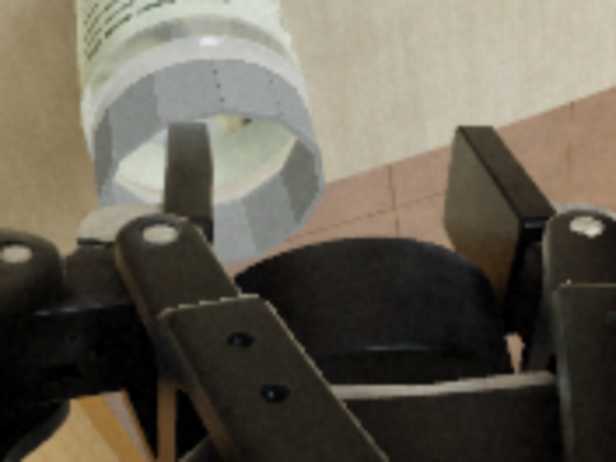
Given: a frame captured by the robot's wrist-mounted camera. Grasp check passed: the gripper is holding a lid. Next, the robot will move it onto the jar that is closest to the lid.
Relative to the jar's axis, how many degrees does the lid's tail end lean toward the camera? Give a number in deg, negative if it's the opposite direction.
0
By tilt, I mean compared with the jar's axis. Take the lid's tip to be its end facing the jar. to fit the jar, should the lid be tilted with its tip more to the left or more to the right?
left
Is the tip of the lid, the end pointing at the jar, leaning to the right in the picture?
Yes
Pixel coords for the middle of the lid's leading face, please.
(346,330)
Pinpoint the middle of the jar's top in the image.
(214,195)
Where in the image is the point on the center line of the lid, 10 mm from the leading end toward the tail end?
(353,382)
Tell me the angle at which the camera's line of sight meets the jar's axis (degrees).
47
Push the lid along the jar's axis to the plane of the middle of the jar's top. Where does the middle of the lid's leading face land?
(295,176)
